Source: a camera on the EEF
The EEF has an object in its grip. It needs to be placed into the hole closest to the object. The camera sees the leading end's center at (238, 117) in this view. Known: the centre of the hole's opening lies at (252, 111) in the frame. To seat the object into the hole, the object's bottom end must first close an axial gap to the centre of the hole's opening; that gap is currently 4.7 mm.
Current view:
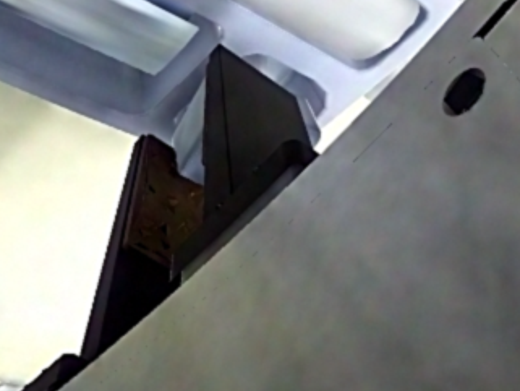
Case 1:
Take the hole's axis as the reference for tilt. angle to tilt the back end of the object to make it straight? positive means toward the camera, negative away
-11°
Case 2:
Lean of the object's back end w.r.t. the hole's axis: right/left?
Right
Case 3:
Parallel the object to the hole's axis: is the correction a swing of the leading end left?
No
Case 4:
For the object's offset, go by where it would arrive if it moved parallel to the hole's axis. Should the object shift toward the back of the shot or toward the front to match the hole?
Toward the back
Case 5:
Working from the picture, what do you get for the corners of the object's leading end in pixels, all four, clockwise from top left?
(209, 64), (308, 95), (263, 164), (168, 139)
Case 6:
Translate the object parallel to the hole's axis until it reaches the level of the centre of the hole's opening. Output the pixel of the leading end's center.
(236, 105)
